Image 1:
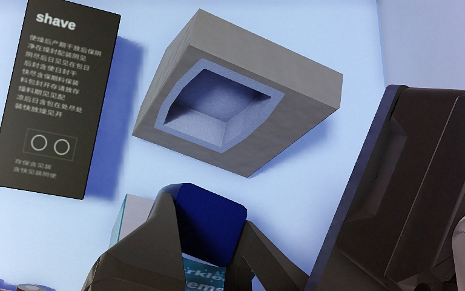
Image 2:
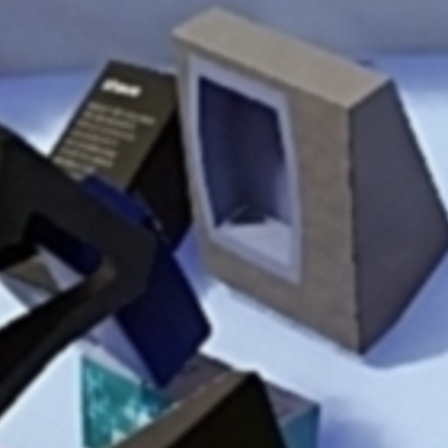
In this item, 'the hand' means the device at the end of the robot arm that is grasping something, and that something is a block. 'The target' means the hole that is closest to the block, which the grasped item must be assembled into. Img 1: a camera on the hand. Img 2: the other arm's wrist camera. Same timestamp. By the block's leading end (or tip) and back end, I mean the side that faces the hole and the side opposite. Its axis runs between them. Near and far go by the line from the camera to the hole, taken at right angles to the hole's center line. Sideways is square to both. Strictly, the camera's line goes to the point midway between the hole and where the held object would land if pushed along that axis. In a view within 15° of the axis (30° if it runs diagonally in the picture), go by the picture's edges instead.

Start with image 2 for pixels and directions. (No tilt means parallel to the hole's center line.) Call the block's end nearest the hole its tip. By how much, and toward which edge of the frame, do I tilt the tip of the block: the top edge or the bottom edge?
8° toward the bottom edge

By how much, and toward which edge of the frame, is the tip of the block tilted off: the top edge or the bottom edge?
8° toward the top edge

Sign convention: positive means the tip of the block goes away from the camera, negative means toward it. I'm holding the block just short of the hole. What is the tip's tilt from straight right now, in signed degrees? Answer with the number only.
-14

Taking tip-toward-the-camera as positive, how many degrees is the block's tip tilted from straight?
14 degrees

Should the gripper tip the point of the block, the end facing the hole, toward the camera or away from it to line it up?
Away from it

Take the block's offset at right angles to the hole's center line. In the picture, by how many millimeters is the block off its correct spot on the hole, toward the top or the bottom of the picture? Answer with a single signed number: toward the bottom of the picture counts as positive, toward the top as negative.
+3.0 mm

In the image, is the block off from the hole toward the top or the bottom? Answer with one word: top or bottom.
bottom

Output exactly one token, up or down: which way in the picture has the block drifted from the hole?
down

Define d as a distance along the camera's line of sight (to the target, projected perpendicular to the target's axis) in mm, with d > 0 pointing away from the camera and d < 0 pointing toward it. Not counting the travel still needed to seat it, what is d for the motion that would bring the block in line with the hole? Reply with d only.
1.7

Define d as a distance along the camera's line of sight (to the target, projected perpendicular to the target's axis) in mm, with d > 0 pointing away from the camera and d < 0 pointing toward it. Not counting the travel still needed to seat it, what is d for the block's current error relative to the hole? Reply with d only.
-1.7
